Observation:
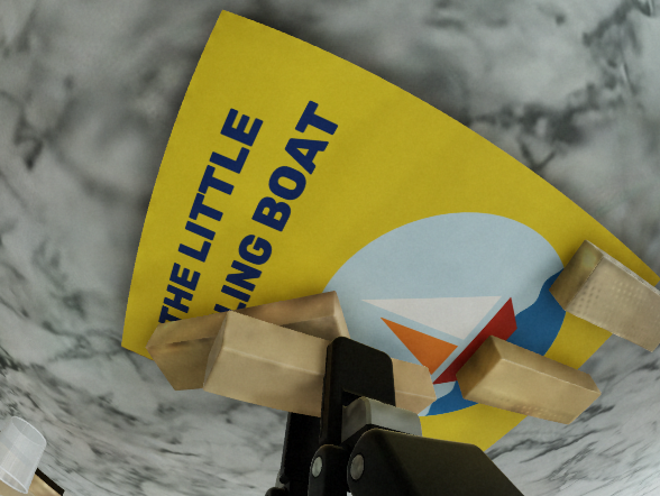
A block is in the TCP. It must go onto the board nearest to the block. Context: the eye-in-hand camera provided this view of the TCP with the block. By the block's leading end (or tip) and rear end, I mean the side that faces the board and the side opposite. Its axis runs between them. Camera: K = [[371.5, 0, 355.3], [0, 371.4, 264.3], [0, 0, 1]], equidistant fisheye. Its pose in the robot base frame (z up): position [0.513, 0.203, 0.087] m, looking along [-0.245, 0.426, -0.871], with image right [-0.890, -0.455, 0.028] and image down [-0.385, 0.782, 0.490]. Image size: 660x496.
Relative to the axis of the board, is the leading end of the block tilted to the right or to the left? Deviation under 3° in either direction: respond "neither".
left
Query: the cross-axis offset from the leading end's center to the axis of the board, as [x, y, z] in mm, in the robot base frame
[-22.7, -11.2, 0.0]
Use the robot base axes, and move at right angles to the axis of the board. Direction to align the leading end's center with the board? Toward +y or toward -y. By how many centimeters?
-y, 1.12 cm
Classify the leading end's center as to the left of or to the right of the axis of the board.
left
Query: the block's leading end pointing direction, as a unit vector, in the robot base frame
[0.15, -0.11, -0.98]
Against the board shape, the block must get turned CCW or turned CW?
CCW
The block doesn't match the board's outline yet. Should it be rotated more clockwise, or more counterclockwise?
It should be rotated more counterclockwise.
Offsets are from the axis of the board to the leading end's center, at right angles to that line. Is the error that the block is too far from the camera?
No
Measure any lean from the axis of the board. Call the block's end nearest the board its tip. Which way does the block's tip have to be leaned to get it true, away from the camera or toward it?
Away
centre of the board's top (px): (391, 334)
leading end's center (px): (322, 363)
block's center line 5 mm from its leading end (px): (323, 375)
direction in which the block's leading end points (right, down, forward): [-0.11, -0.63, 0.77]
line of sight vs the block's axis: 54.0°
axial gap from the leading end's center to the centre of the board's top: 1.56 cm
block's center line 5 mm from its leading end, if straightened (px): (322, 373)
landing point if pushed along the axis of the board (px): (324, 334)
